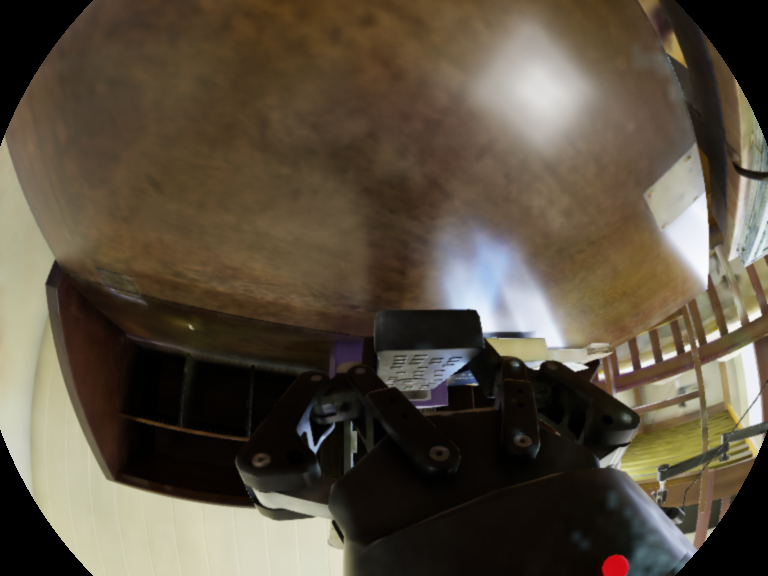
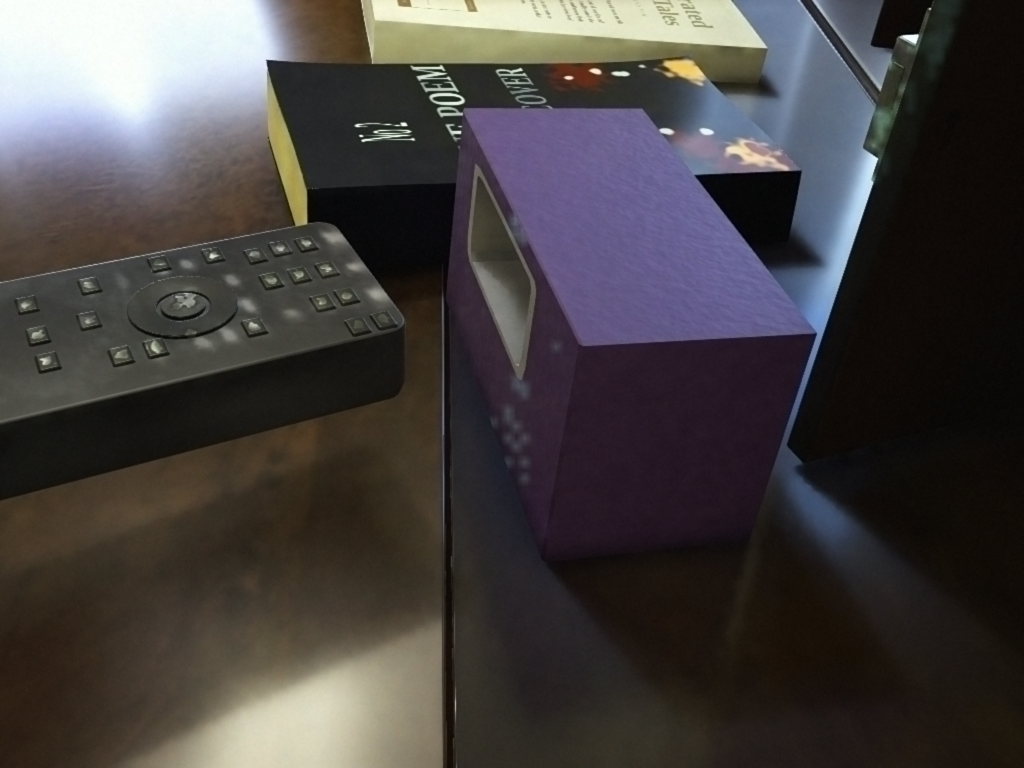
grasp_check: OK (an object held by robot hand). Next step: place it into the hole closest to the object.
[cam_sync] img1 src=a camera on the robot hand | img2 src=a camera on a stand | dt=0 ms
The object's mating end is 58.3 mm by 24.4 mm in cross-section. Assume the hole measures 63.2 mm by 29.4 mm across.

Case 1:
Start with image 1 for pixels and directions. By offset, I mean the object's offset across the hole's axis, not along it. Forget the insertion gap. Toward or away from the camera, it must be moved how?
Away from the camera
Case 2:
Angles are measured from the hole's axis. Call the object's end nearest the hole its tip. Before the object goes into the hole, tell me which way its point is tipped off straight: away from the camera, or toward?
Away
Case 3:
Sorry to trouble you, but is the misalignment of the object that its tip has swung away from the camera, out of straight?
Yes
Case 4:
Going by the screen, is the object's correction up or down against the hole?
The correction is down on the screen.
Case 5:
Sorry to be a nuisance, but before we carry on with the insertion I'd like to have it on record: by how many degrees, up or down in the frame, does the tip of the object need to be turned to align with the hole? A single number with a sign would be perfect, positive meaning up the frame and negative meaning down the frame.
+7°
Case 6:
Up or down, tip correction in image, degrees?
Up 7°
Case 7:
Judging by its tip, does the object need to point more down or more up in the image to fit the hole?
up
